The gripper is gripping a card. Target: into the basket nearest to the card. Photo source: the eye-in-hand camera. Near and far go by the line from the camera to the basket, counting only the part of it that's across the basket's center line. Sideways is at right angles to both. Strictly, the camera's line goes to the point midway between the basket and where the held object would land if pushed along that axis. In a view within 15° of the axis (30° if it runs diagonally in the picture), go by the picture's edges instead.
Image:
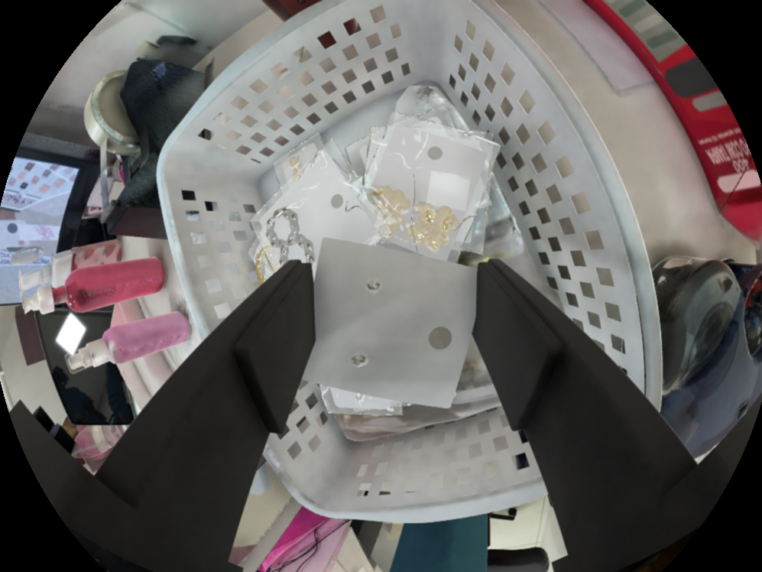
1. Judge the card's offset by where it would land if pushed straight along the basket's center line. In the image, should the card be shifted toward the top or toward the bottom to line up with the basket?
Toward the top

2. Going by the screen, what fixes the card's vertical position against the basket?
Bring it higher

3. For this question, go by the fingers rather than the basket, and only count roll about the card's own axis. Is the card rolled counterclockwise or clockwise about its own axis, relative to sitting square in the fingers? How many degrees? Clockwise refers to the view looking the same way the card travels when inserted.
12° clockwise

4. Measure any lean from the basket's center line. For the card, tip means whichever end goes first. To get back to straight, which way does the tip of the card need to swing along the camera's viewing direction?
Toward the camera

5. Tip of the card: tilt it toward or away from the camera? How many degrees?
Toward, 14°

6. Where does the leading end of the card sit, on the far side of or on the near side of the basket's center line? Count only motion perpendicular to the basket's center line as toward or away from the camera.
near side

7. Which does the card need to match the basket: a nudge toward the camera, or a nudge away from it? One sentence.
It needs a nudge away from the camera.

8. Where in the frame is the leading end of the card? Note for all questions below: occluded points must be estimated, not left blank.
[389, 328]

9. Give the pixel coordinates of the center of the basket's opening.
[353, 263]

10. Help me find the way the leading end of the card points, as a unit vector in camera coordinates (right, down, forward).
[0.03, -0.08, 1.00]

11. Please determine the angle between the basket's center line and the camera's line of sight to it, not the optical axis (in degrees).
21

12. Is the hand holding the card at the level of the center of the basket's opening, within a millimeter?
no

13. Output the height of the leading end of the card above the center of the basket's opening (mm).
12.0

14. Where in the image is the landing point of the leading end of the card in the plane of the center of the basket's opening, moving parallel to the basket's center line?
[398, 317]

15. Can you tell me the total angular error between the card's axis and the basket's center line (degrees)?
14
